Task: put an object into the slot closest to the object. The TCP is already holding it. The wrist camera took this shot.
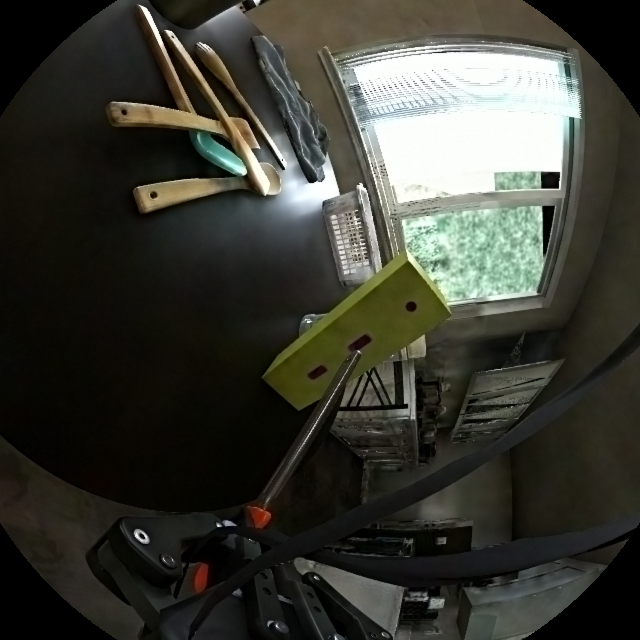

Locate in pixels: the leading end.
[355, 353]
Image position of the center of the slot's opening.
[359, 343]
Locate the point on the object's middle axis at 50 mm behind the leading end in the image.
[335, 386]
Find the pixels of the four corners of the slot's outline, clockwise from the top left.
[347, 346], [366, 333], [372, 340], [353, 353]
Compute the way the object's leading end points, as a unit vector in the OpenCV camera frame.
[0.43, -0.48, 0.76]
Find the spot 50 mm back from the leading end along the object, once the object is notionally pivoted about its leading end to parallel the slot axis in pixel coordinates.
[345, 385]
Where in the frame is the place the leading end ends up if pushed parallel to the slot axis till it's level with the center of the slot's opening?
[356, 348]
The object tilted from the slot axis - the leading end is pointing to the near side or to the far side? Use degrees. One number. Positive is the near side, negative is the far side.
+6
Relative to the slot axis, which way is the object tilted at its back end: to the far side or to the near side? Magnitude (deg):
Far side, 6 degrees
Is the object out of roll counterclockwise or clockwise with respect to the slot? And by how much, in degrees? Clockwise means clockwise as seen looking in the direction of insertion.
Counterclockwise, 3 degrees
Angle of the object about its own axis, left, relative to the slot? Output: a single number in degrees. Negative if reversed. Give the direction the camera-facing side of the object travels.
+3
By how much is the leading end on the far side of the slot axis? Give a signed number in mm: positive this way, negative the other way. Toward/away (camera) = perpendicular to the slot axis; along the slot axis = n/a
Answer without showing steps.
+7.0
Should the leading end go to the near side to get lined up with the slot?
Yes
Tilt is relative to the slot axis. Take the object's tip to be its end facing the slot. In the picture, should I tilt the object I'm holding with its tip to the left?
Yes
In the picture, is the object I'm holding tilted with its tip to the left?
No
